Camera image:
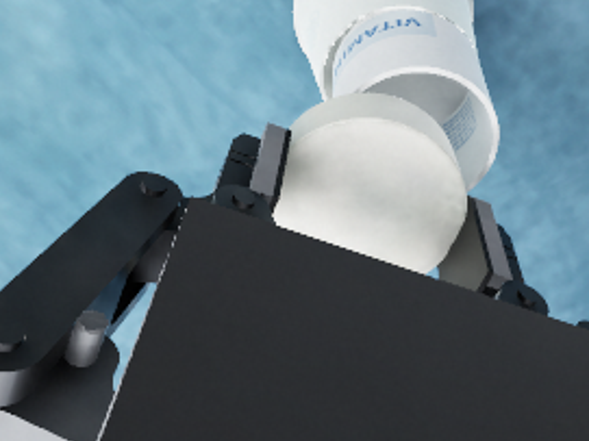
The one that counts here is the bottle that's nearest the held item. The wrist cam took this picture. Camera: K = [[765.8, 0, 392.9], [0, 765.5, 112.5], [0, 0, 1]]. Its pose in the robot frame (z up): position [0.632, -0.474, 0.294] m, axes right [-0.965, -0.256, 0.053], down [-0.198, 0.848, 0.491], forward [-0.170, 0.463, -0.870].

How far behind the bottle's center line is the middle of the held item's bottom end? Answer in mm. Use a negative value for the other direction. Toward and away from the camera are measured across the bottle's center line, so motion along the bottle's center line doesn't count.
8.0
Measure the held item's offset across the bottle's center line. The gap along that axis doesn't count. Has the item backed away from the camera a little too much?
Yes
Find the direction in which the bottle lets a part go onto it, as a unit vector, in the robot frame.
[0.00, 0.00, -1.00]
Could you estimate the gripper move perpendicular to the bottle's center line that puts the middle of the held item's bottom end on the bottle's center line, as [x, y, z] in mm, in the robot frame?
[-12.0, -12.6, 0.0]
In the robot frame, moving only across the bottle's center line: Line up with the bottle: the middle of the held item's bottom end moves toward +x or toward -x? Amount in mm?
-x, 12.0 mm
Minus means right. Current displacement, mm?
15.4 mm
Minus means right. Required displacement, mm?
-15.4 mm
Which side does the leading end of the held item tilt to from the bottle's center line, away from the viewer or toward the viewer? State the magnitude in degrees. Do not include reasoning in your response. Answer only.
away, 4 deg
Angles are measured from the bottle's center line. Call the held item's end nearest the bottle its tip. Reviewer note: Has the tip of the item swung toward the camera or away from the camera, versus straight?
The tip has swung 4° away from the camera.
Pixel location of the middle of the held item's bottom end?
[365, 175]
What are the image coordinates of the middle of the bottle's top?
[415, 142]
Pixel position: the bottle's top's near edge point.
[410, 66]
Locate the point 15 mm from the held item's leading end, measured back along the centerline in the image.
[365, 203]
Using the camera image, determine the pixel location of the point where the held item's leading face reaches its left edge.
[273, 184]
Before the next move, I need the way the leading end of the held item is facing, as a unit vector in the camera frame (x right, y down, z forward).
[-0.05, -0.42, 0.90]
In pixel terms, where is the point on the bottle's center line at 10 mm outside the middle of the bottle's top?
[418, 161]
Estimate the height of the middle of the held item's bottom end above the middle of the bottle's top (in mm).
3.0 mm
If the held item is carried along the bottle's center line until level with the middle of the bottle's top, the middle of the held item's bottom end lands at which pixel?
[364, 170]
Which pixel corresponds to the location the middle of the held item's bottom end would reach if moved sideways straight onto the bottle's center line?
[416, 147]
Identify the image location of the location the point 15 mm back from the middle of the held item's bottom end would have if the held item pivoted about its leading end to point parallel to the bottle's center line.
[366, 206]
